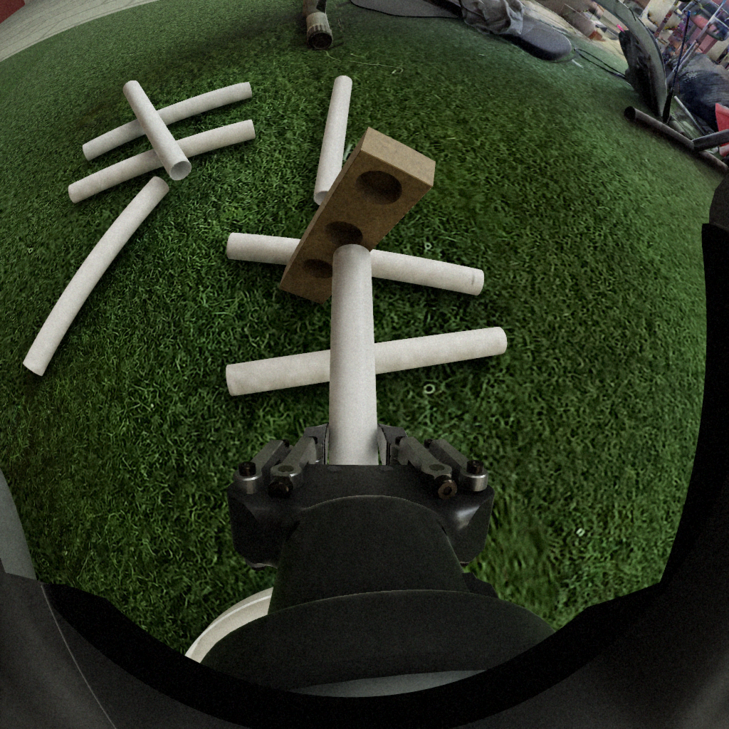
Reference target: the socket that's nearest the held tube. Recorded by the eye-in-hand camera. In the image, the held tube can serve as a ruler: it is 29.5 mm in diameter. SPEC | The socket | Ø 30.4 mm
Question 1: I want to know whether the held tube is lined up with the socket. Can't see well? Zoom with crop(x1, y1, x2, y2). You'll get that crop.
crop(210, 180, 430, 400)
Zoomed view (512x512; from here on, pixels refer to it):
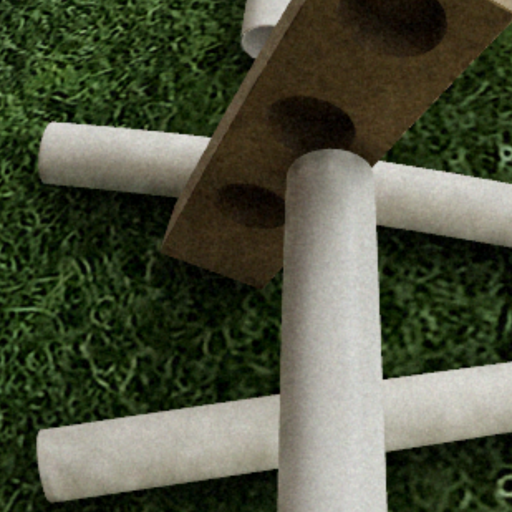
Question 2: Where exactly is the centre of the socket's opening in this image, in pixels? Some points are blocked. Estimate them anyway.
(309,126)
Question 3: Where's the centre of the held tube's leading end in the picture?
(330,177)
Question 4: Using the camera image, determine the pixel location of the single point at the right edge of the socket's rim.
(355,138)
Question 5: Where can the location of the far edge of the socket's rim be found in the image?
(303,153)
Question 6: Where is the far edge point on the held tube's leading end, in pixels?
(323,205)
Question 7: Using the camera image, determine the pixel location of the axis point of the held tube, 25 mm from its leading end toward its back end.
(330,235)
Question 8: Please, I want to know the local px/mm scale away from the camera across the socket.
1.9
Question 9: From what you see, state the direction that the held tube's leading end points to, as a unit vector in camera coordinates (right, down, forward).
[-0.02, -0.90, 0.43]
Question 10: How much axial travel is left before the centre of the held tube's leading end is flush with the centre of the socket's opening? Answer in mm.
6 mm
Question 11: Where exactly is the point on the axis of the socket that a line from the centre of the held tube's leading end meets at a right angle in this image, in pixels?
(305,140)
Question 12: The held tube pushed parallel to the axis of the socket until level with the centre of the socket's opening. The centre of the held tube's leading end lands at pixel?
(333,164)
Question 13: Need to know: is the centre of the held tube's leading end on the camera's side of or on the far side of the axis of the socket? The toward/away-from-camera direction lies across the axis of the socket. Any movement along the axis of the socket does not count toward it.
Far side
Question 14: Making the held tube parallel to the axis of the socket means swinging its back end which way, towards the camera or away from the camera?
Away
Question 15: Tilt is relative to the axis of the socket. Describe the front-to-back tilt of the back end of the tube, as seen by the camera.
Leaning toward the camera
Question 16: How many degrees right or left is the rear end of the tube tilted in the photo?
10° right.
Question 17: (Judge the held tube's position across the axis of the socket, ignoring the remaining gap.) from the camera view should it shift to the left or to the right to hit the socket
to the left
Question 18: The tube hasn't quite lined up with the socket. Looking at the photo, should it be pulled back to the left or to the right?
It should be pulled back to the left.
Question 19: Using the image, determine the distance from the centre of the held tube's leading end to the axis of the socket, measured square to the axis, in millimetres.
20
